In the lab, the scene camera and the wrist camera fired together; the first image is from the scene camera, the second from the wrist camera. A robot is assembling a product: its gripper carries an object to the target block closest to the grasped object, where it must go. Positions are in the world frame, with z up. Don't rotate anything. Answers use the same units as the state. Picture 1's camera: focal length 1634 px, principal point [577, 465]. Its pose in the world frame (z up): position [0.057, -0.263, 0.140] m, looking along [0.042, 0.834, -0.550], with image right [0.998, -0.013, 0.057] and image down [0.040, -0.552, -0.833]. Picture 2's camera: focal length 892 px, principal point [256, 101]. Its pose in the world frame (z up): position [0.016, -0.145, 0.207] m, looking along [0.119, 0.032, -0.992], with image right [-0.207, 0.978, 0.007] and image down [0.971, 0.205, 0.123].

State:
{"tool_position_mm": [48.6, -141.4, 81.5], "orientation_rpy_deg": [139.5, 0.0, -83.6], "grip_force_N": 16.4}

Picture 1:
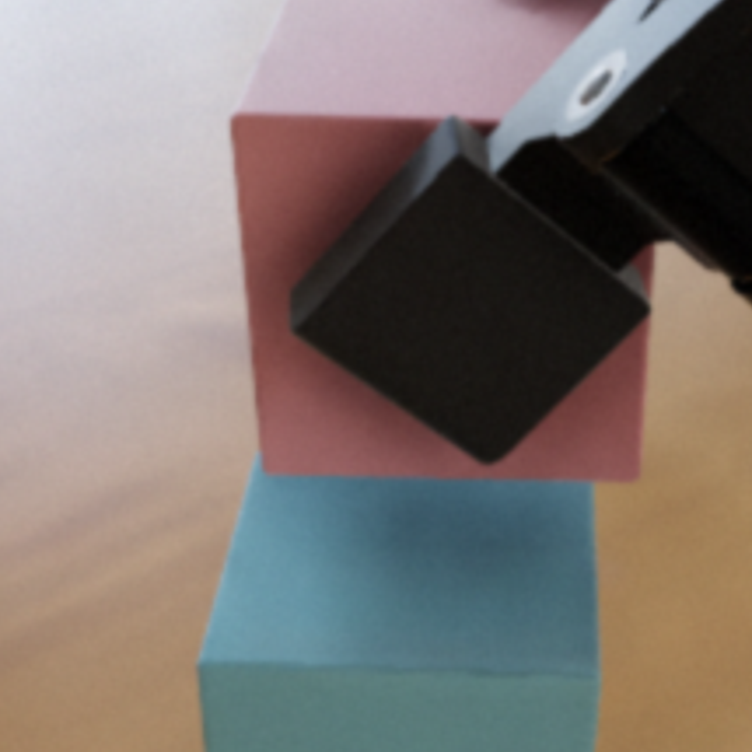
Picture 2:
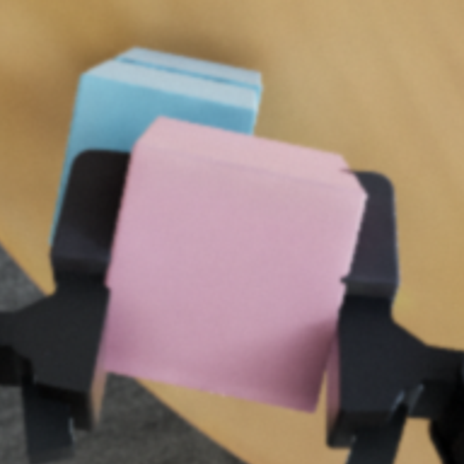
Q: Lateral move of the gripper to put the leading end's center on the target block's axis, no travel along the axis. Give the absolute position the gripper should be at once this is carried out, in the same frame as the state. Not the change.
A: [45.5, -155.8, 81.5]

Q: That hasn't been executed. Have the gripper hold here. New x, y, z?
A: [48.6, -141.4, 81.5]

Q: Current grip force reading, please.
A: 16.4 N
